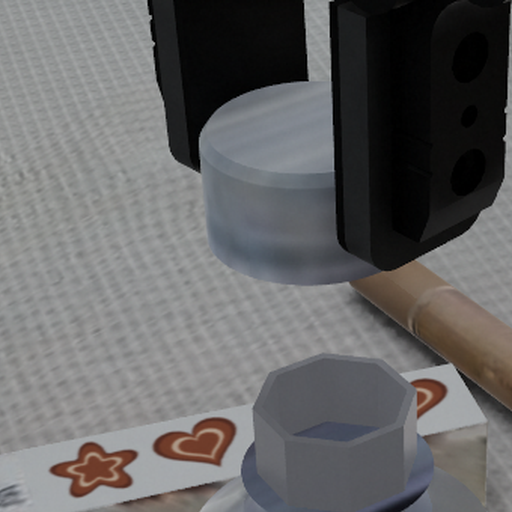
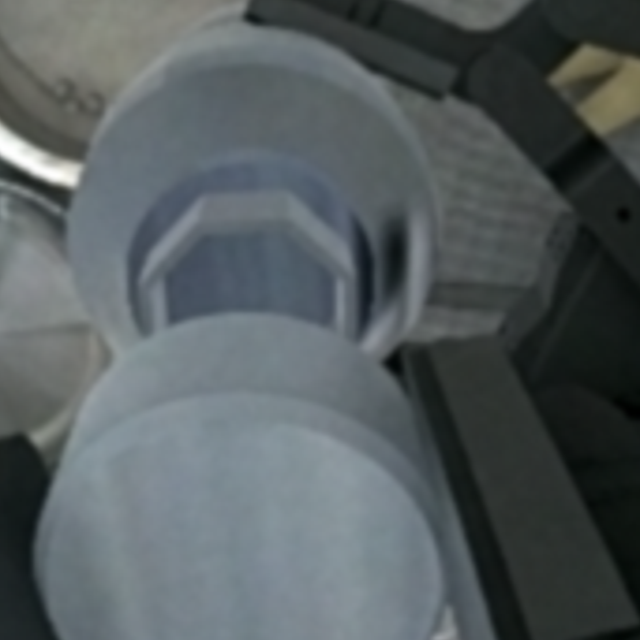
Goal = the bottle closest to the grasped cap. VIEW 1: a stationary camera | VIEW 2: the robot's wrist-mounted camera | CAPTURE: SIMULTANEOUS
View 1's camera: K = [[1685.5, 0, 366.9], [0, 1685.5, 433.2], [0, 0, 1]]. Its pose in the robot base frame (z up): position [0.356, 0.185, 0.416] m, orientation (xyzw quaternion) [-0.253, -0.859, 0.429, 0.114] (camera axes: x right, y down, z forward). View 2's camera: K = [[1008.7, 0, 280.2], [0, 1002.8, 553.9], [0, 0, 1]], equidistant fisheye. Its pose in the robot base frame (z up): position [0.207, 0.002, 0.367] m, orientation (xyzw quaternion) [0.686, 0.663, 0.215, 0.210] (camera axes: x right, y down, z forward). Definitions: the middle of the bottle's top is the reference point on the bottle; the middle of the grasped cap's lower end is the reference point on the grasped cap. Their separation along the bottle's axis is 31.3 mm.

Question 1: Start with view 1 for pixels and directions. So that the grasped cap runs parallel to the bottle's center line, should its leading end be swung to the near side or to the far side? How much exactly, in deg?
Far side, 1°
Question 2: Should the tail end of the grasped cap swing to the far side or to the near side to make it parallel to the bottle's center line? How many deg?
Near side, 1°
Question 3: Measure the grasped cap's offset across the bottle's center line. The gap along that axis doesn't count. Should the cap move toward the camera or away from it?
away
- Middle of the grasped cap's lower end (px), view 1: (314, 229)
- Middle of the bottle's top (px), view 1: (334, 398)
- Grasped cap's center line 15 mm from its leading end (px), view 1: (310, 135)
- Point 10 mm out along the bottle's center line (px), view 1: (332, 345)
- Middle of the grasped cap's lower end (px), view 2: (247, 481)
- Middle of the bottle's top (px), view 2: (249, 323)
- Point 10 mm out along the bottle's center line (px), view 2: (248, 358)
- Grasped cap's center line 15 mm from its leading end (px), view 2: (242, 582)
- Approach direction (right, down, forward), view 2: [-0.02, -0.57, 0.82]
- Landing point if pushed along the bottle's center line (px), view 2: (250, 341)
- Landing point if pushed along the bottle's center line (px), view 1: (322, 403)
